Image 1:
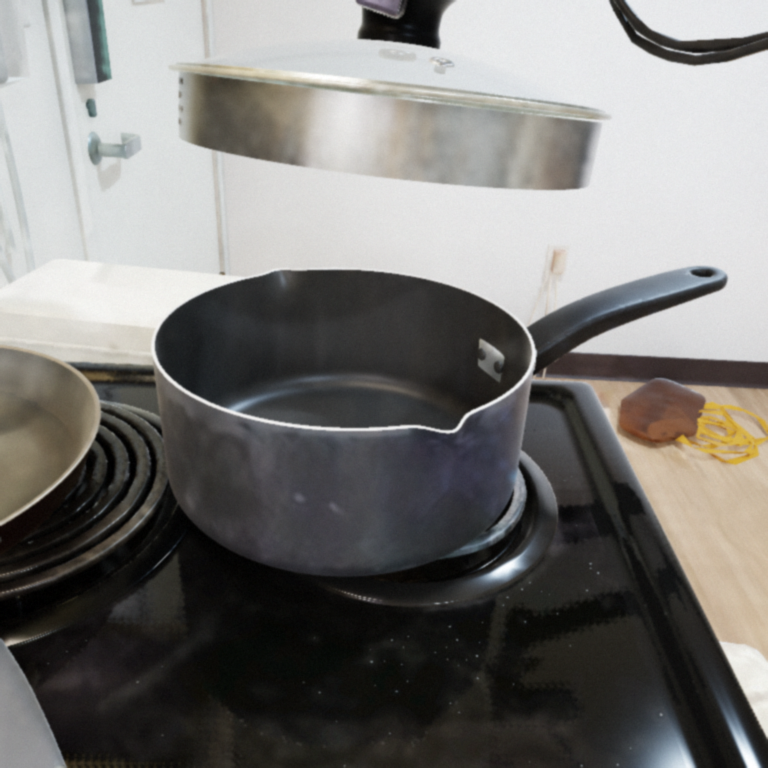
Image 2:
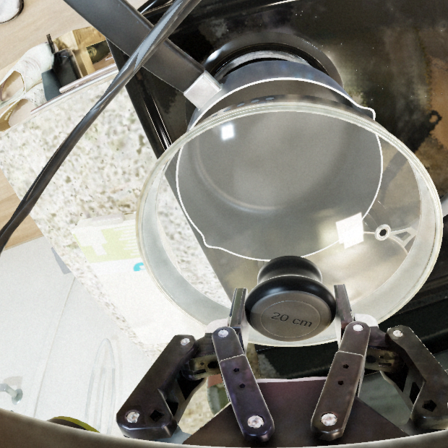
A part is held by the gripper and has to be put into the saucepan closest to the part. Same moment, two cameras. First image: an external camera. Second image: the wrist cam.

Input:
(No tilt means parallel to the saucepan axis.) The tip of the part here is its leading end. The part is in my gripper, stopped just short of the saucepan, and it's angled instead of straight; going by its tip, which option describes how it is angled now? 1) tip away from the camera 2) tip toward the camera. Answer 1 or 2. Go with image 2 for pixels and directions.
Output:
1
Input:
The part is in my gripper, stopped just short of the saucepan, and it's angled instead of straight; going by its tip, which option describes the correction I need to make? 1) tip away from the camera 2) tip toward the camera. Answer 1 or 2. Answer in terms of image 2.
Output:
2
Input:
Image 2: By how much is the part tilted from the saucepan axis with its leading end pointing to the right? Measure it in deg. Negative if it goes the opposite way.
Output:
7
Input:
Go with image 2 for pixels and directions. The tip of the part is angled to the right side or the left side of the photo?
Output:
It is angled to the right side.
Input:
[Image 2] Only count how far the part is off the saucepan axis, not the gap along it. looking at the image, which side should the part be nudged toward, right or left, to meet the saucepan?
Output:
right
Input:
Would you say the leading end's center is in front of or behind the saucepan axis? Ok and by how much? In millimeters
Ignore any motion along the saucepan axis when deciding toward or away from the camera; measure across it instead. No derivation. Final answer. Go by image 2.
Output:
18.2 mm in front
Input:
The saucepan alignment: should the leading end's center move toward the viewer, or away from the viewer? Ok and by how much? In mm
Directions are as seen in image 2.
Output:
18.2 mm away
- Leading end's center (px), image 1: (386, 157)
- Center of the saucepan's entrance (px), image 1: (345, 332)
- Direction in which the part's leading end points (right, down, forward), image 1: [-0.11, 0.92, 0.38]
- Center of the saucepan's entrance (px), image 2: (282, 183)
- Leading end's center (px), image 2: (288, 230)
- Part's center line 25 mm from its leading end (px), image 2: (289, 252)
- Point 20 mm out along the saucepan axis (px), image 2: (285, 194)
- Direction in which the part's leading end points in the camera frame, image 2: [-0.03, -0.60, 0.80]
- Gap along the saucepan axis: 94.0 mm
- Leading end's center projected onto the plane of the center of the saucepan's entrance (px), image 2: (274, 167)
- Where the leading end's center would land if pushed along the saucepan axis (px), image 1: (378, 331)
